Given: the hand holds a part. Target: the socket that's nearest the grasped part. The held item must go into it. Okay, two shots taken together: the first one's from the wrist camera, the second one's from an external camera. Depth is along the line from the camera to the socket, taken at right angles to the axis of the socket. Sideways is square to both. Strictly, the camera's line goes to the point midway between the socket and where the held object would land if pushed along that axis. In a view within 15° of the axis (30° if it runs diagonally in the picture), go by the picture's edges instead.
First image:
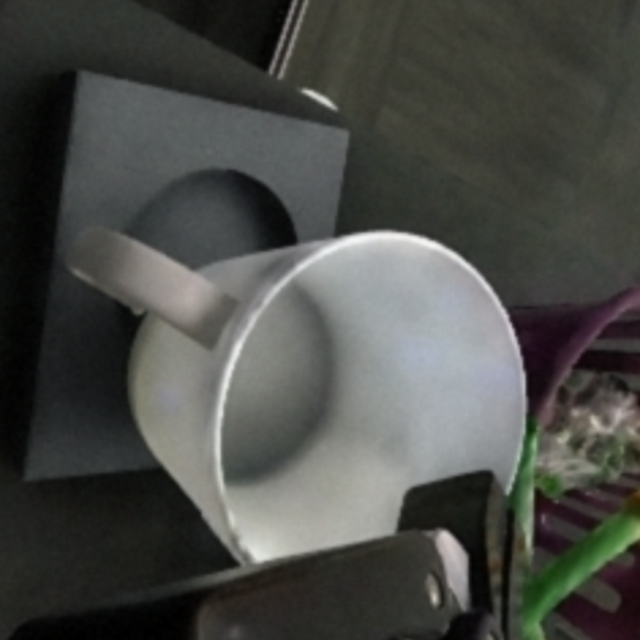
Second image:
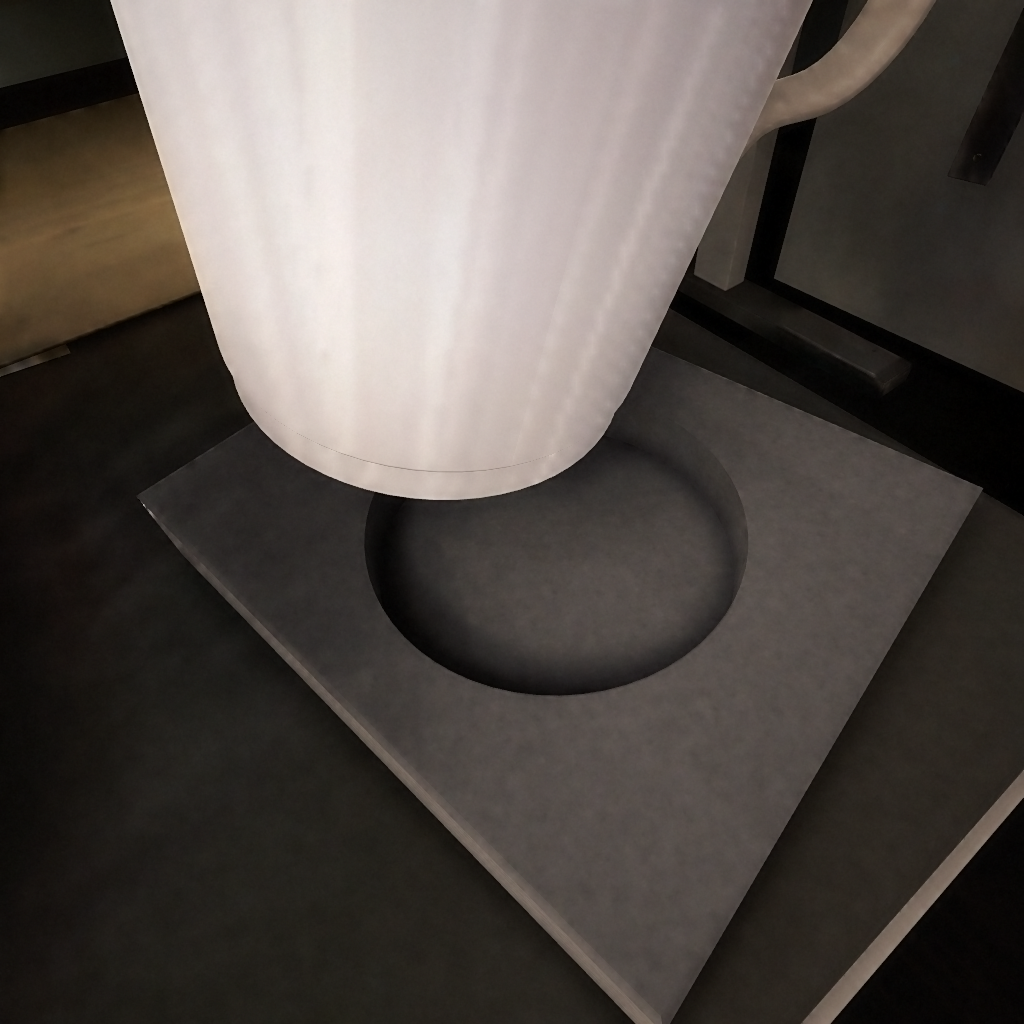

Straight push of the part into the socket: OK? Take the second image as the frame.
No. Tilt the part's tail end 12° to the left and 3° further from the camera, pivoting on its leading end. Shift the part 0.017 m to the right and 0.019 m nearer to the camera. Then slide it straight in.
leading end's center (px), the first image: [232, 368]
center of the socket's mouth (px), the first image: [213, 272]
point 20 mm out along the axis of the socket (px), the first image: [242, 284]
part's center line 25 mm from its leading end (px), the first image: [267, 380]
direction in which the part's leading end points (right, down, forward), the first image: [-0.46, 0.05, 0.89]
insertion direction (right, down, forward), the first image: [-0.55, -0.14, 0.82]
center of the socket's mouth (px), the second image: [550, 512]
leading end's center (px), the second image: [433, 352]
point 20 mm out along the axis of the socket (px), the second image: [548, 428]
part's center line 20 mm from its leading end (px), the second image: [440, 239]
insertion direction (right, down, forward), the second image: [0.07, 0.64, 0.77]
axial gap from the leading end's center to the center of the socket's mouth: 0.022 m
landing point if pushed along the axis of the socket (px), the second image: [452, 447]
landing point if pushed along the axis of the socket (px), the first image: [200, 348]

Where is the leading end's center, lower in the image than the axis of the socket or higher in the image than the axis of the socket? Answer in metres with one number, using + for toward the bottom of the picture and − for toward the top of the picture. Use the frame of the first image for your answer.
0.024
